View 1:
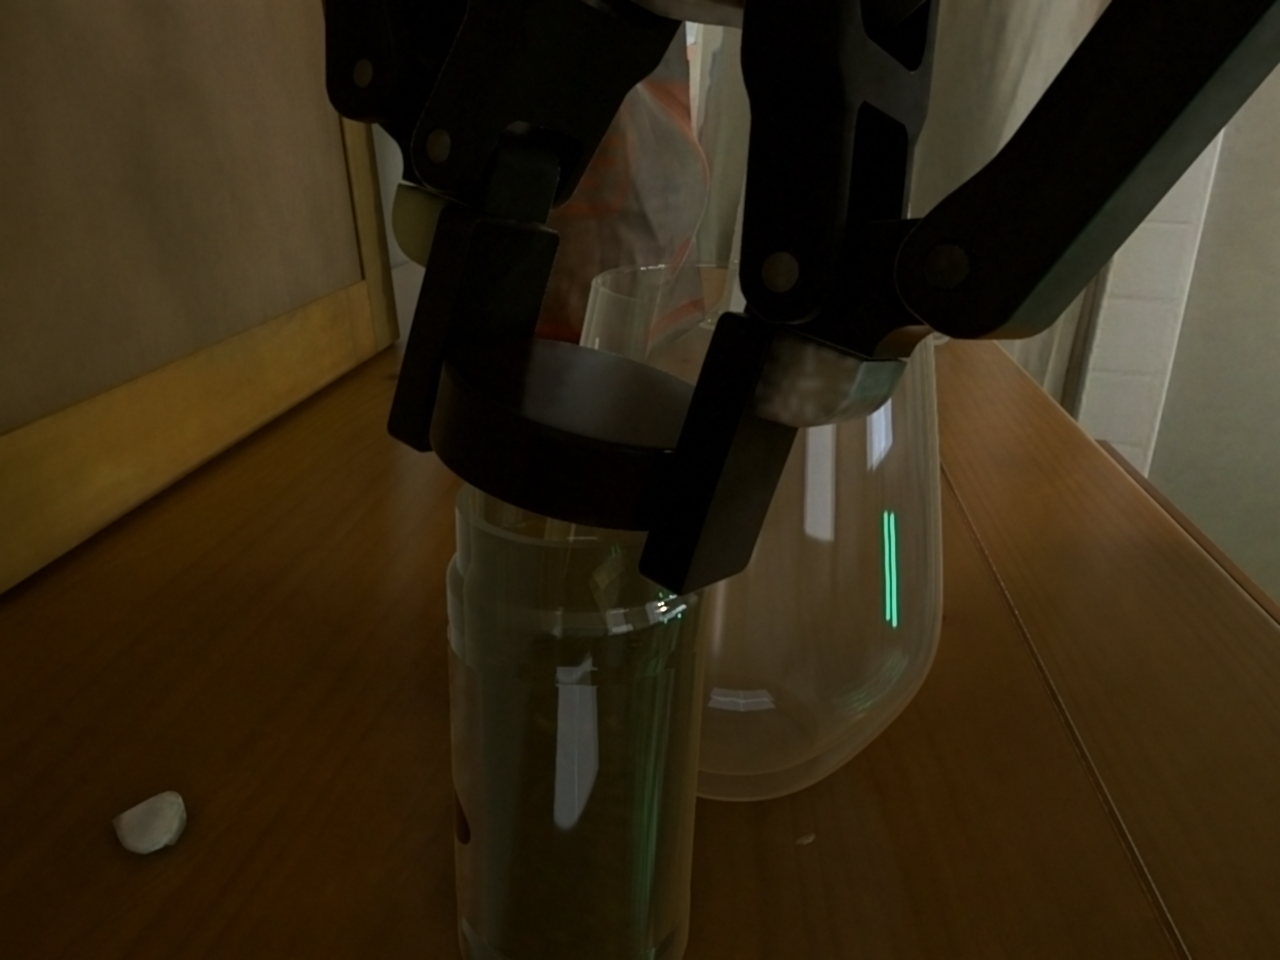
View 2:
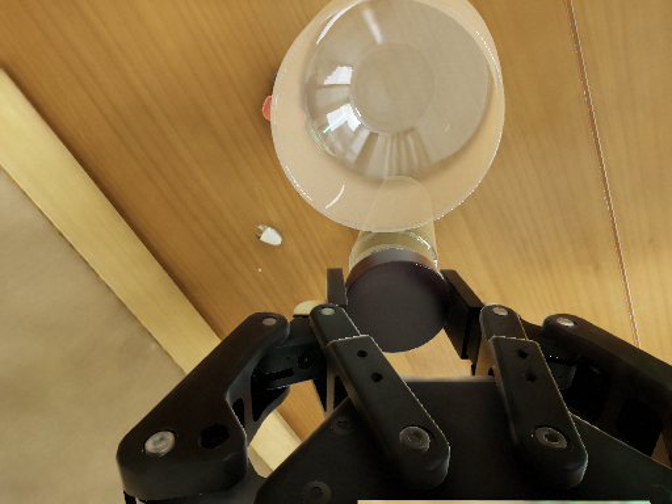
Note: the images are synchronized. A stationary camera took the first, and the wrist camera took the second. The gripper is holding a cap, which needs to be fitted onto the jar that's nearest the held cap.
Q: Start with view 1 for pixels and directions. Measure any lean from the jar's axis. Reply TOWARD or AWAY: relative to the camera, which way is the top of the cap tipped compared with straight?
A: TOWARD
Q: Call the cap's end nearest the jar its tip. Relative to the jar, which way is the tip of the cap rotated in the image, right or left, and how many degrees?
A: Left, 12 degrees
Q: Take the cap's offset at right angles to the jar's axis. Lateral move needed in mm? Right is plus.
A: 1 mm
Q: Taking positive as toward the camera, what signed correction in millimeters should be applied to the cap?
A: -2 mm
